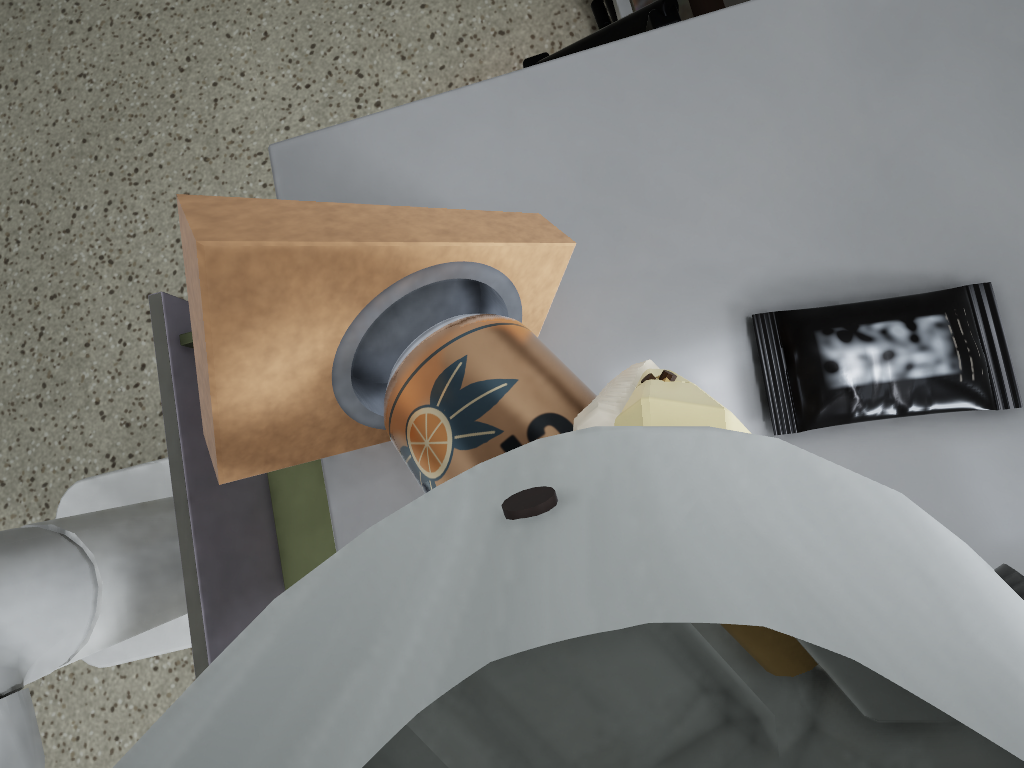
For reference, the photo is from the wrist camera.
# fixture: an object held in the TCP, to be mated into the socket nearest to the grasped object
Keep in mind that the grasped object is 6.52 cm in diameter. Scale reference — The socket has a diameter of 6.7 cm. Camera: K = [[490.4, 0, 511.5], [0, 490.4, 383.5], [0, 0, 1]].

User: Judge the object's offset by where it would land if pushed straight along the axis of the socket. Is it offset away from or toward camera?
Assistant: Away
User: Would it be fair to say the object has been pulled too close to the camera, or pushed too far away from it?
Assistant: pushed
